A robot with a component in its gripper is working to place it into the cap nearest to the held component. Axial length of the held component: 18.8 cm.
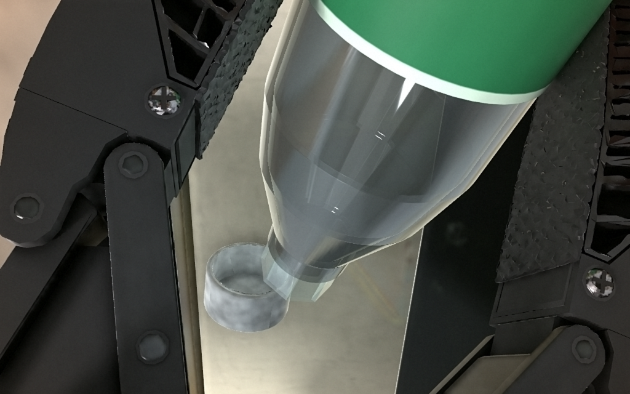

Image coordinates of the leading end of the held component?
(295, 271)
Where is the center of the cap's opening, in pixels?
(250, 268)
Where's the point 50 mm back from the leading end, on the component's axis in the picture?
(354, 159)
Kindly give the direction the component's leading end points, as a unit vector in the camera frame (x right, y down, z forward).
[-0.32, 0.66, 0.67]
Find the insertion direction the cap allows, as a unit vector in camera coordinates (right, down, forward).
[-0.16, 0.83, 0.53]
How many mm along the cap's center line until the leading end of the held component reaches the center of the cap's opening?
7 mm
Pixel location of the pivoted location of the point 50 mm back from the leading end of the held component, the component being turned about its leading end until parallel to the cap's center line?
(321, 129)
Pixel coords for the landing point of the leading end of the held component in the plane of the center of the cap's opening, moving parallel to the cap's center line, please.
(293, 287)
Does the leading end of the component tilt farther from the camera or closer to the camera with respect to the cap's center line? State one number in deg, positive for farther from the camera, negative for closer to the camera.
12
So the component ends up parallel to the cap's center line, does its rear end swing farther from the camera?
yes
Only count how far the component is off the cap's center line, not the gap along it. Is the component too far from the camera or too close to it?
Too close to the camera, by 6 mm.
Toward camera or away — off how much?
6 mm toward the camera.
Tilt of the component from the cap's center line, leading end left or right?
left
